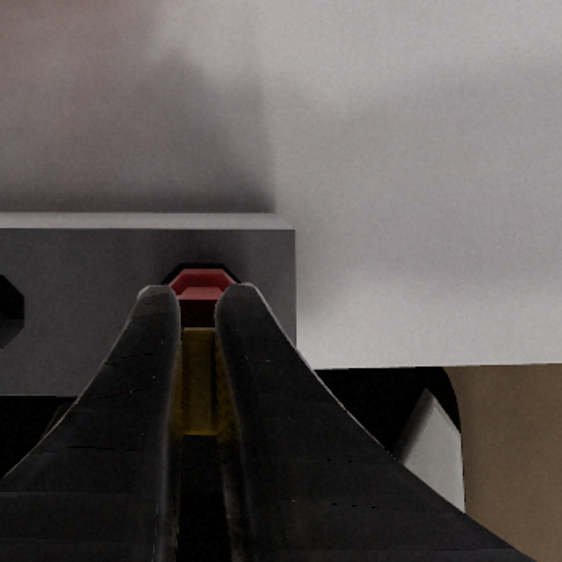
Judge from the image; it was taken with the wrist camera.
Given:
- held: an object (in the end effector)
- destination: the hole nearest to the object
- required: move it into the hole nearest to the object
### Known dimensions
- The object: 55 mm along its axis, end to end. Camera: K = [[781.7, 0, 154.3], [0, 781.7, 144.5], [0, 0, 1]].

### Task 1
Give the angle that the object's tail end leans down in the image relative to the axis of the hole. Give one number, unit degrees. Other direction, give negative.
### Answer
-1.5
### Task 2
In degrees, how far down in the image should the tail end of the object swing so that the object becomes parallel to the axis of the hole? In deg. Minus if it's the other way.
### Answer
1.5
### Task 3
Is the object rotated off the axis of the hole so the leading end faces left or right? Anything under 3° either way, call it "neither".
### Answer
neither
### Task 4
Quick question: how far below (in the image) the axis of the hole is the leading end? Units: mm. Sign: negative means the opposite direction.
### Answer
-0.6
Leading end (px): (203, 314)
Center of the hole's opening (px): (201, 313)
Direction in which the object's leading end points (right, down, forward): [0.07, 0.04, 1.00]
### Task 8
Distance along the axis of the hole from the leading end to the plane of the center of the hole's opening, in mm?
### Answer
Can't tell exactly from nearly end-on: probably 0 to 15 mm. A side view would settle it.
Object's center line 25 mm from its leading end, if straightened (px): (203, 343)
